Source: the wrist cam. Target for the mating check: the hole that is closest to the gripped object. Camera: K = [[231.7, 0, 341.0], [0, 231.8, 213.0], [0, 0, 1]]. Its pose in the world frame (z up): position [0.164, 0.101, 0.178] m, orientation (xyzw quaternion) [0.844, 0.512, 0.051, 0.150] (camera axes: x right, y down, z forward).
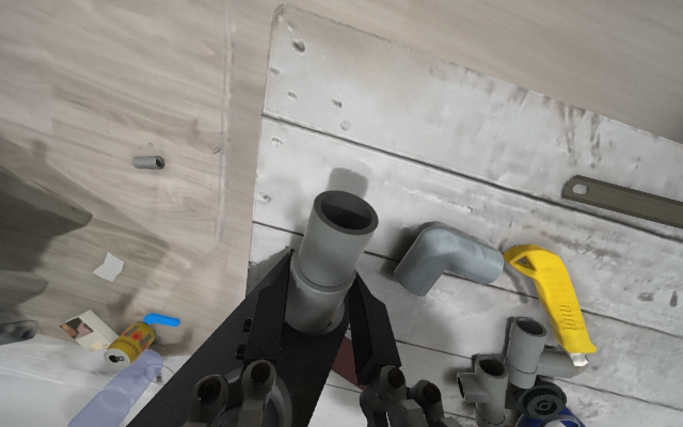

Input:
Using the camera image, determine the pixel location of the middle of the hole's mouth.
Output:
x=313, y=303
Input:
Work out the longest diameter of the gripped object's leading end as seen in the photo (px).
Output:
55
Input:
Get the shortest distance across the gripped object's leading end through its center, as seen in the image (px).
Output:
51
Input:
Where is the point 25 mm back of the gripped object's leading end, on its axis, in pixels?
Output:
x=317, y=281
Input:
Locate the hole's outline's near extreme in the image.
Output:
x=305, y=328
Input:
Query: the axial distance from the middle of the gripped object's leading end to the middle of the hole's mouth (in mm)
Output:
5.4
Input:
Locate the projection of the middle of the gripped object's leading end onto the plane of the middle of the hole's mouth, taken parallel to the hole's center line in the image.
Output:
x=306, y=308
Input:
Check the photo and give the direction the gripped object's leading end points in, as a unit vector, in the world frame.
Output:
[0.64, -0.70, -0.32]
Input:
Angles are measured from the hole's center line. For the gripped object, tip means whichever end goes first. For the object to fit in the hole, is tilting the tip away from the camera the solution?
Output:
No
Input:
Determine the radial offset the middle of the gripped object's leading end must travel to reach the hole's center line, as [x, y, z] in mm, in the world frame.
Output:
[1.3, 3.5, -5.2]
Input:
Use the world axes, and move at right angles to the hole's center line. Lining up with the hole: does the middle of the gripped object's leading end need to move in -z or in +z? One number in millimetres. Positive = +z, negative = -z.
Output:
-5.2
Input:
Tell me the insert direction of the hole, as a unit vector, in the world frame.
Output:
[0.67, -0.68, -0.29]
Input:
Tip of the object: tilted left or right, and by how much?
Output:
Left by 2°
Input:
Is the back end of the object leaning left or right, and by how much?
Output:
Right, 2°
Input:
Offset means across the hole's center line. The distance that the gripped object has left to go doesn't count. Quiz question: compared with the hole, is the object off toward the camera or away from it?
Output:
Toward it
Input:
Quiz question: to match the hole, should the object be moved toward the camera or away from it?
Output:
Away from it
